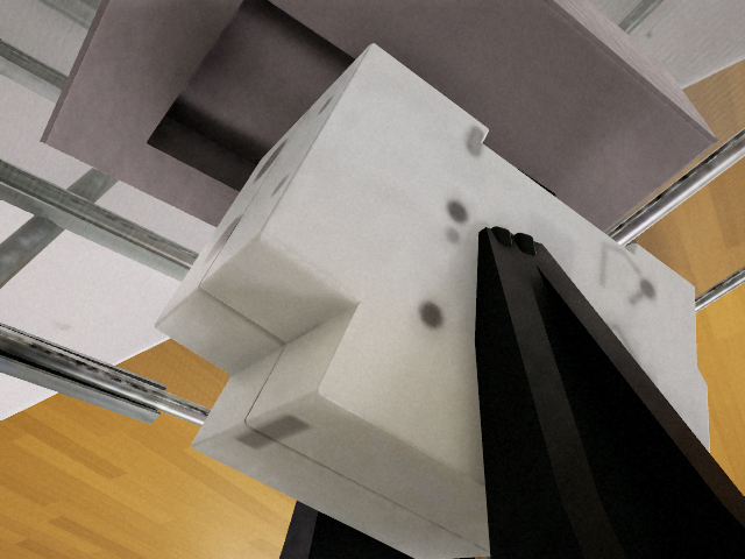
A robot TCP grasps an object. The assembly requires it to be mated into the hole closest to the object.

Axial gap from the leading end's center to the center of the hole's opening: 24.6 mm
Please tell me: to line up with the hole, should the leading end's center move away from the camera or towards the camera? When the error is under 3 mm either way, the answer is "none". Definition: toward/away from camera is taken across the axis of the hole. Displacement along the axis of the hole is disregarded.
Away
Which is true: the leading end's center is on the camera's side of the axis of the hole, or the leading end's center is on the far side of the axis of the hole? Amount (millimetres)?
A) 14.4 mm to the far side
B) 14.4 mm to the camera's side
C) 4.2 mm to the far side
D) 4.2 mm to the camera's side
D
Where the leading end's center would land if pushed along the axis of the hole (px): (459, 140)
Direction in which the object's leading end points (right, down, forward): [0.25, -0.78, 0.57]
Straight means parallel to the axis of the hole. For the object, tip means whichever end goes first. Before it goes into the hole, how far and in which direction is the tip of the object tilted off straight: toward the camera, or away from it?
7° toward the camera
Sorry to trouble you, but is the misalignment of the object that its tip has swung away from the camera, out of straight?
No
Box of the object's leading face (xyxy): [264, 33, 694, 342]
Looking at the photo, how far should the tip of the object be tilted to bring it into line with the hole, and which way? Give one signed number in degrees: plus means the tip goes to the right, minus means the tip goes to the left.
-17°
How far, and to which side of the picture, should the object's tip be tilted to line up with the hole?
17° to the left
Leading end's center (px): (476, 219)
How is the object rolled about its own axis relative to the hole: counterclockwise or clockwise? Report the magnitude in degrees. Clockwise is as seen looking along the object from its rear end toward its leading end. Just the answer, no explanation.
2° counterclockwise
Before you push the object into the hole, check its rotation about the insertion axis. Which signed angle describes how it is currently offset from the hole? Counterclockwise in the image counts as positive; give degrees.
+2°
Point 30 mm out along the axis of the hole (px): (361, 272)
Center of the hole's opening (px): (360, 170)
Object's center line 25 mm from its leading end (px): (449, 342)
